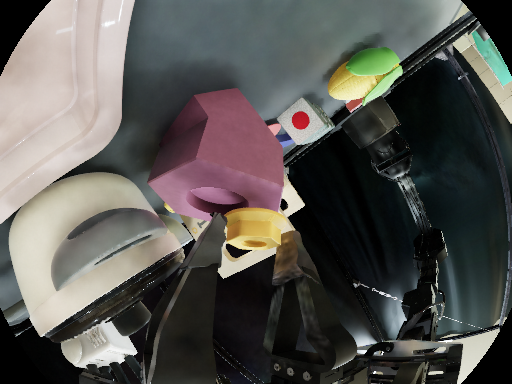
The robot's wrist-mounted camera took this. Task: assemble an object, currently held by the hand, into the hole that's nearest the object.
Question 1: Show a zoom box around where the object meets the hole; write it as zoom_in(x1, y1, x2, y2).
zoom_in(150, 120, 350, 320)
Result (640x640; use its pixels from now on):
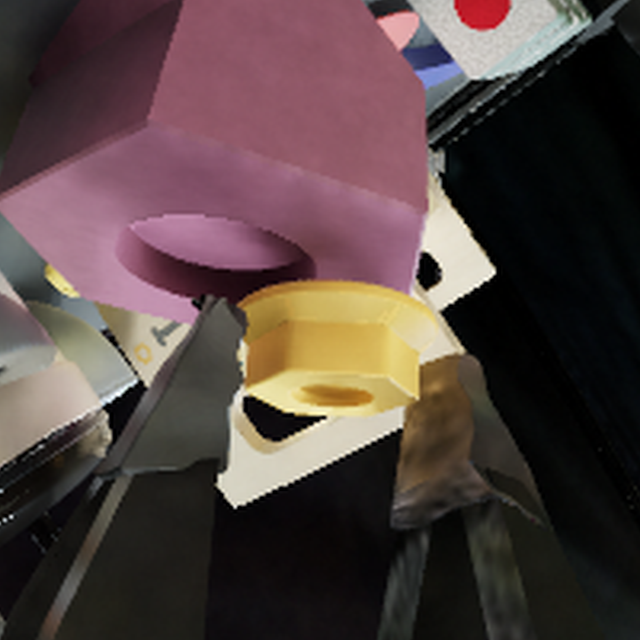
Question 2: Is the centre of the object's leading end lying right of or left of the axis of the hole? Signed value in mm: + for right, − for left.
21.7
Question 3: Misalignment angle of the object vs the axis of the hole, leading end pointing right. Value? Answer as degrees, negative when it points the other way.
0
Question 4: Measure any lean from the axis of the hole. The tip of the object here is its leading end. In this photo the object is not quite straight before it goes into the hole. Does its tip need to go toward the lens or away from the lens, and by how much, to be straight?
Toward the lens, 3°
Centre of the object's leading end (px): [335, 323]
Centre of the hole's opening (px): [214, 266]
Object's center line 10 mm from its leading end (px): [332, 380]
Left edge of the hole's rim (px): [115, 254]
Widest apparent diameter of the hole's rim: 206 px
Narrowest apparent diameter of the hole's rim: 85 px
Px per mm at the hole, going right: 5.6
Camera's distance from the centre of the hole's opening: 11.0 cm
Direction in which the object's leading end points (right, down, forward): [0.04, -0.85, 0.52]
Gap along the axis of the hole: 8.7 mm
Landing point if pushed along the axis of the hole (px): [337, 277]
